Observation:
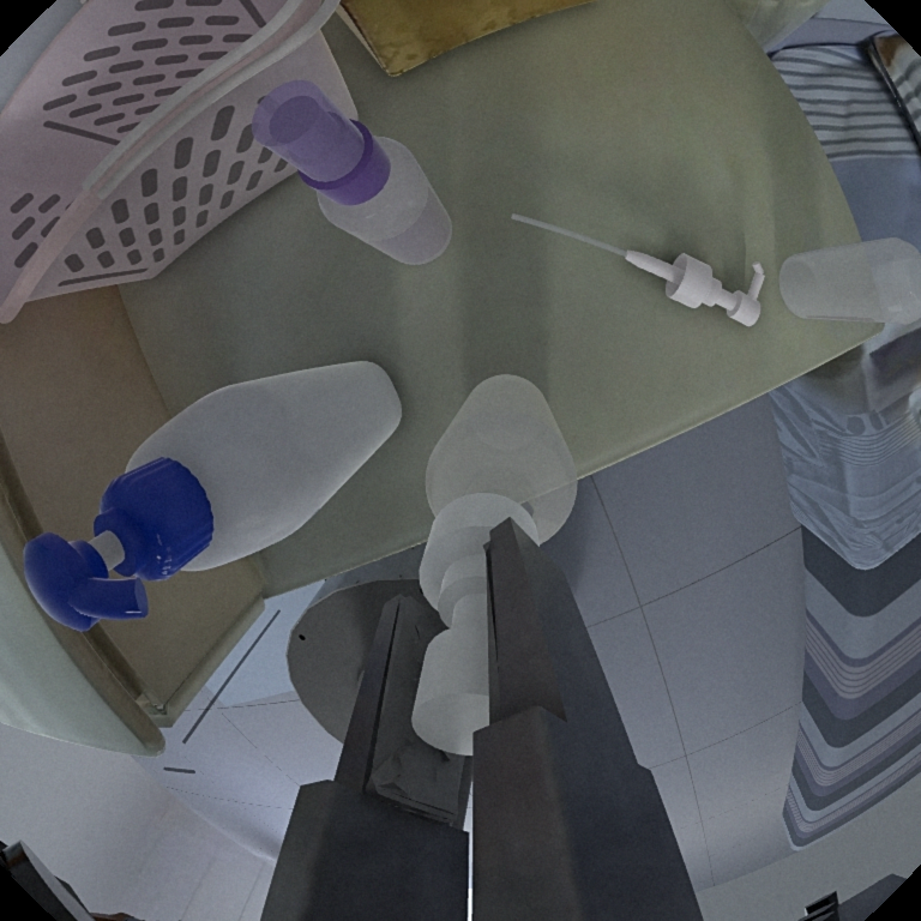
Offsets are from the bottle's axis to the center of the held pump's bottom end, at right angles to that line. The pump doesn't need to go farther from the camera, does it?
No, it doesn't.
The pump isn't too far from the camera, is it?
Yes, it is.
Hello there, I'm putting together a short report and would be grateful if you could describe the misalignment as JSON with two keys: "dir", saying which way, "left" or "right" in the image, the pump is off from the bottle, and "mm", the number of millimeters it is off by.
{"dir": "left", "mm": 2.8}
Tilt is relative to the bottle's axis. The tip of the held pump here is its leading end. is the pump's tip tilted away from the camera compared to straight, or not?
no
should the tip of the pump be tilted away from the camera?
yes
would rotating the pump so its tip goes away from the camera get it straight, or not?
yes
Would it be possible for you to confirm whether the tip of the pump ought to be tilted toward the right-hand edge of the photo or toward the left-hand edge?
It ought to be tilted toward the right-hand edge.
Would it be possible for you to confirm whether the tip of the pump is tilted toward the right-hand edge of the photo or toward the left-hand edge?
It is tilted toward the left-hand edge.
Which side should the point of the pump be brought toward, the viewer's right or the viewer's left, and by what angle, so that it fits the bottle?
The viewer's right, 3°
